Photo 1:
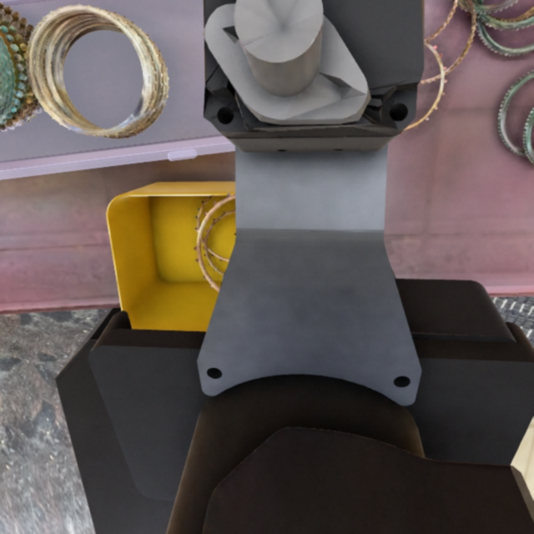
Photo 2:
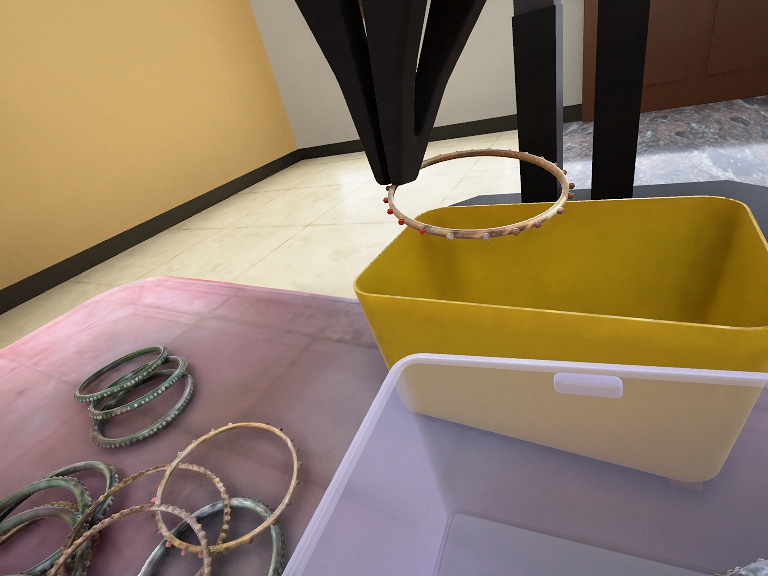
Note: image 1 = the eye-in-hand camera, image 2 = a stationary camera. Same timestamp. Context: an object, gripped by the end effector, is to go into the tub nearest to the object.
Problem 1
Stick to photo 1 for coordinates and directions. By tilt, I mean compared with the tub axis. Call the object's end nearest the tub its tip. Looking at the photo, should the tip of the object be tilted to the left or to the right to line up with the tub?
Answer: To the left.
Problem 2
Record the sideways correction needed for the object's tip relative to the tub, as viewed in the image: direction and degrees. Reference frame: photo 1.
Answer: Left, 10°
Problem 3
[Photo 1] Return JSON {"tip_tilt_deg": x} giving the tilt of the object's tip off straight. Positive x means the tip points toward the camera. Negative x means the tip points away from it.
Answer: {"tip_tilt_deg": -6}
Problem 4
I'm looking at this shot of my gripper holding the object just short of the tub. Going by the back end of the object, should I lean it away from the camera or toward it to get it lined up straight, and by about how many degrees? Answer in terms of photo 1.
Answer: Away from the camera, 6°
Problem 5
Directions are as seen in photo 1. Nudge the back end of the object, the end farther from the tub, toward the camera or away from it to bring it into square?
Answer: Away from it
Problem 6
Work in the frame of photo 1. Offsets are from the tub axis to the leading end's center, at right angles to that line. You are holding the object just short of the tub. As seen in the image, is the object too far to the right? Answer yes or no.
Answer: Yes
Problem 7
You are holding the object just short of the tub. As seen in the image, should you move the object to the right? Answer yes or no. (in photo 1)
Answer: No
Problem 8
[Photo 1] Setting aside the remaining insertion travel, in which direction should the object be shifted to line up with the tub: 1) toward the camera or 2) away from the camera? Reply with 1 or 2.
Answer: 2
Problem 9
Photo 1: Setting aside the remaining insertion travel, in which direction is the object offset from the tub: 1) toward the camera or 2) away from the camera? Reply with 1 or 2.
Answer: 1
